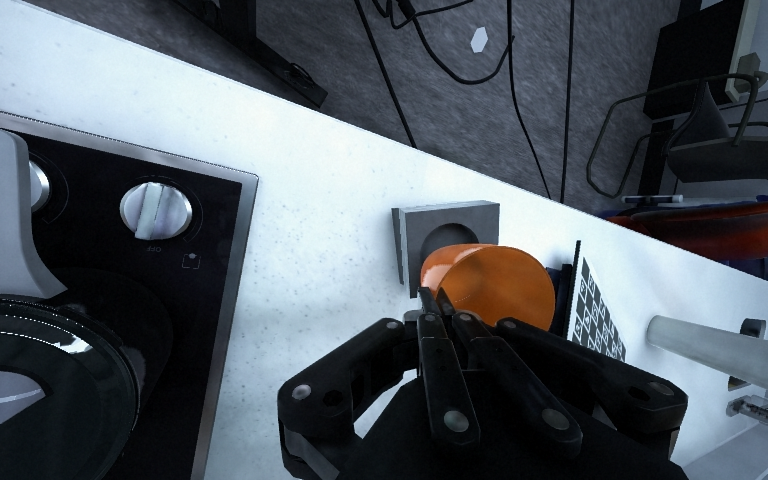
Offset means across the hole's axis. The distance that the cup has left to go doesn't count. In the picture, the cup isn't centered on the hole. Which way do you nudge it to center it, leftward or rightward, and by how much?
Rightward, 9.4 mm

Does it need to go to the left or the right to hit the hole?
right

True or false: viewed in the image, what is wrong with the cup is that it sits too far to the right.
False

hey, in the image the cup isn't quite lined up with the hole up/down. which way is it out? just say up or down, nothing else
down

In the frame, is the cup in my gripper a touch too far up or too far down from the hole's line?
down

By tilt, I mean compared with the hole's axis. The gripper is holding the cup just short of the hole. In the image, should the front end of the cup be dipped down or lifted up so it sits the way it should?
up
